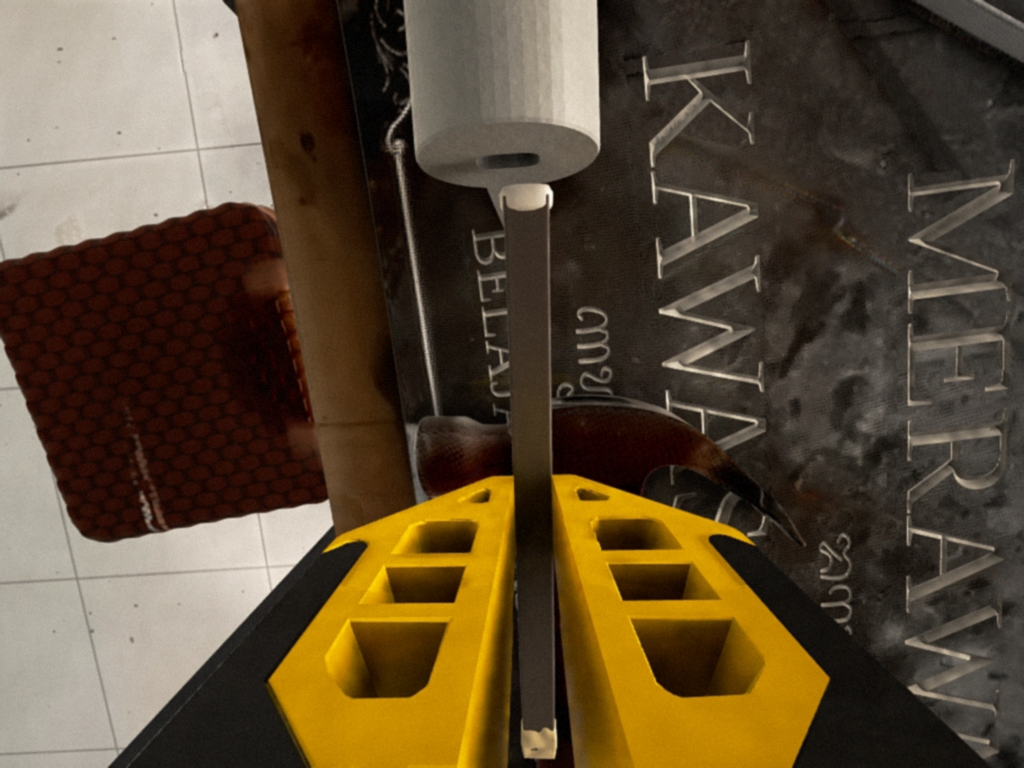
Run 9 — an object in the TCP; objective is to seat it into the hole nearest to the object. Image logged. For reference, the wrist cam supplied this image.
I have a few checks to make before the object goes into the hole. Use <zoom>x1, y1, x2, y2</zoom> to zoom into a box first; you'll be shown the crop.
<zoom>370, 40, 680, 350</zoom>
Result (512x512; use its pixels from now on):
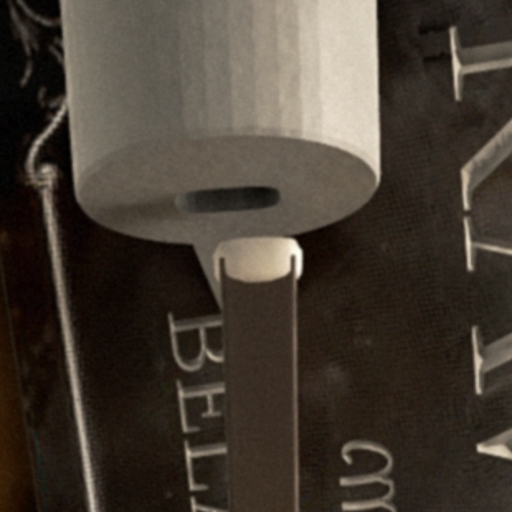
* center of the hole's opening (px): (227, 200)
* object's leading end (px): (257, 239)
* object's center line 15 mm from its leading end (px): (260, 384)
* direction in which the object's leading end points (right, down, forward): [-0.03, -0.97, -0.24]
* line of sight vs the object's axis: 80.3°
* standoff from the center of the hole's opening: 4.7 mm
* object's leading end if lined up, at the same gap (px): (230, 245)
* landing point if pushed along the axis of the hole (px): (255, 193)
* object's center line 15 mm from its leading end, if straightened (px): (263, 383)
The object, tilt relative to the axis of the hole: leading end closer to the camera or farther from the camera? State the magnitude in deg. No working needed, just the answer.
6.1° closer
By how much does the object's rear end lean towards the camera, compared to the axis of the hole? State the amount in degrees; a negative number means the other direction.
-6.1
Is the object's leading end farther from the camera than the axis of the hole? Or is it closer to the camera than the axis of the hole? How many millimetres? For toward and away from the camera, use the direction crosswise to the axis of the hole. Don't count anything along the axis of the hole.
1.7 mm closer
